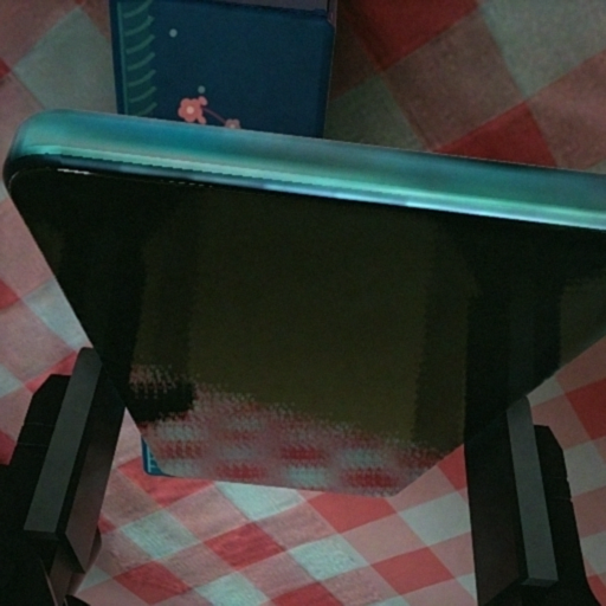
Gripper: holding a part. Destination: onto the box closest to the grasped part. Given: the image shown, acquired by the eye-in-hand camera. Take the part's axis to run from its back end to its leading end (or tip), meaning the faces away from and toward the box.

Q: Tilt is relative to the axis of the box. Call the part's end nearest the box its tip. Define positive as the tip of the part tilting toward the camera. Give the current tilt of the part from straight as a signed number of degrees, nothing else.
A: 29
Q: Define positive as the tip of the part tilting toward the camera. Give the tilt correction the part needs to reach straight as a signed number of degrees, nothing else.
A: -29
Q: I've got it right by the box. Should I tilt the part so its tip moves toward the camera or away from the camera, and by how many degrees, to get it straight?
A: Tip away from the camera, 29°
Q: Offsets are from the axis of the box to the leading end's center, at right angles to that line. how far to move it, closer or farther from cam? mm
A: farther, 20.3 mm
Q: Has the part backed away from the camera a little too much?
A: No
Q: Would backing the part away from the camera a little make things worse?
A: No
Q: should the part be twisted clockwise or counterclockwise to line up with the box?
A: counterclockwise
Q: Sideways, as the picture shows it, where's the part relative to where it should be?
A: Too far right
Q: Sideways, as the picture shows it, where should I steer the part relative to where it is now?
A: Further left
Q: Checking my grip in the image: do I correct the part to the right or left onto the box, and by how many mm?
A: Left, 23.7 mm
